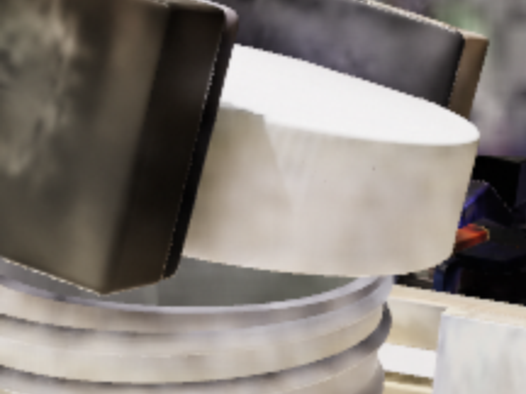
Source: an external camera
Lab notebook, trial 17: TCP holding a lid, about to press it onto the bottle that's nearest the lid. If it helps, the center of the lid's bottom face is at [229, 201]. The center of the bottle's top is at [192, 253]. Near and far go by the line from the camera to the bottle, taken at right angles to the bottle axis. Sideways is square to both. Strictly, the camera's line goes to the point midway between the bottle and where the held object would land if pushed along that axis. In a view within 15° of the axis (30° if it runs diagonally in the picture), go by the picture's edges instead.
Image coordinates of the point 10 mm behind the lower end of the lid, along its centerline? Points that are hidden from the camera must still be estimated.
[257, 95]

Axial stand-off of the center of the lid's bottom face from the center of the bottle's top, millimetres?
6 mm

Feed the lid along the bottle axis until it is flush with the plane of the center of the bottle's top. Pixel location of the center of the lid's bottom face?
[224, 261]

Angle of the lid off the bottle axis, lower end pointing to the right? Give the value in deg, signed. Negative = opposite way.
-8

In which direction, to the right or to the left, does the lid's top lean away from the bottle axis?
right

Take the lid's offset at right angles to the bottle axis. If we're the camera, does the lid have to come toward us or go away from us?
away from us

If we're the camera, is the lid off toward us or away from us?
toward us
